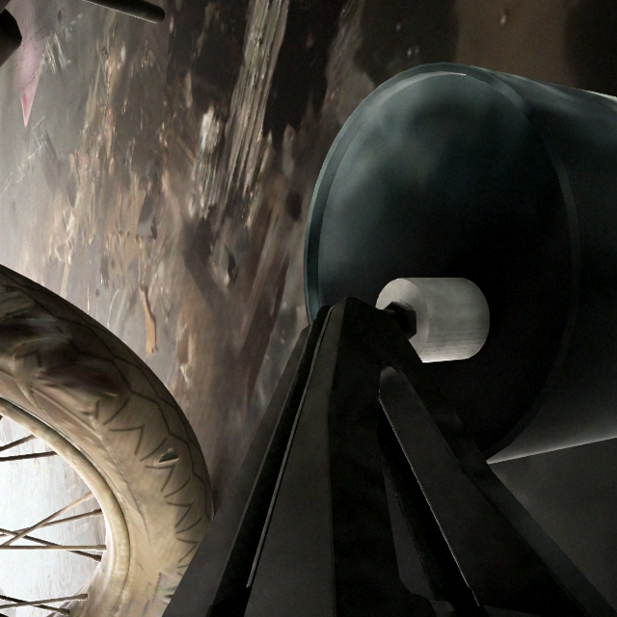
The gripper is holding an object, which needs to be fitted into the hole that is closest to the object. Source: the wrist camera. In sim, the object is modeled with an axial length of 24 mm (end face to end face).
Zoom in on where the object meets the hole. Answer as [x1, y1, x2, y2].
[270, 210, 500, 440]
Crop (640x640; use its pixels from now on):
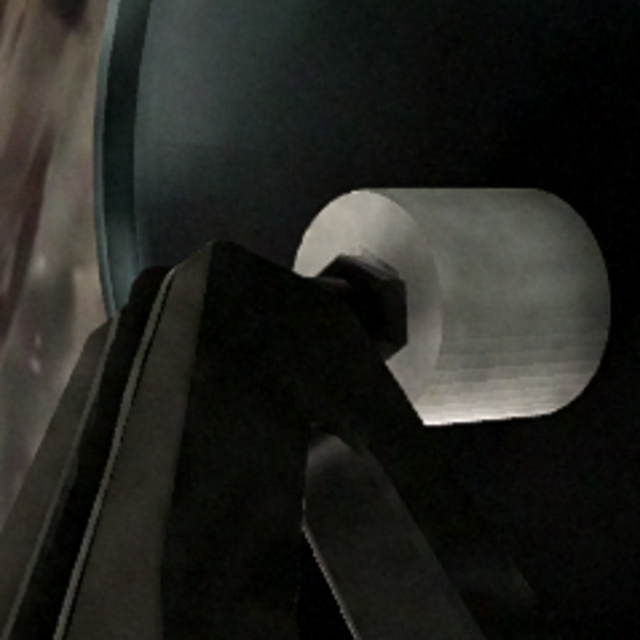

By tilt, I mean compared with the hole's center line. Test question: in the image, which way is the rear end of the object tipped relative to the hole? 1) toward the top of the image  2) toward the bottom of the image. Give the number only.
1

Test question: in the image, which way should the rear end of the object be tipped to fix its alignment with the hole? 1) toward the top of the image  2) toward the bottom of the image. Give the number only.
2

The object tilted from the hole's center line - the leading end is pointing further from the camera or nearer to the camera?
Further

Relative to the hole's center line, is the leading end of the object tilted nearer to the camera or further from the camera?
Further

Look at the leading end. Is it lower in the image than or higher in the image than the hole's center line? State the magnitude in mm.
1 mm lower

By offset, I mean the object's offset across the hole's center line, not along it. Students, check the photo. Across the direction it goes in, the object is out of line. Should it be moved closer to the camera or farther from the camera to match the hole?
Farther

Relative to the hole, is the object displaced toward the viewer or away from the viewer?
Toward the viewer

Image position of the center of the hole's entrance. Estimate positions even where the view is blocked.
[362, 309]

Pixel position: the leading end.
[369, 316]

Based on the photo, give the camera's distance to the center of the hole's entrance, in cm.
15.7 cm

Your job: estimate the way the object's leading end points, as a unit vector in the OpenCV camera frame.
[0.72, 0.04, 0.70]

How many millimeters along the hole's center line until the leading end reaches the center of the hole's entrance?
2 mm

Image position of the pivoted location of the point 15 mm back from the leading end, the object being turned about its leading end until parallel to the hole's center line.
[210, 324]

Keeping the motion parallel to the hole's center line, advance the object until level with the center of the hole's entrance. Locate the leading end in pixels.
[386, 315]
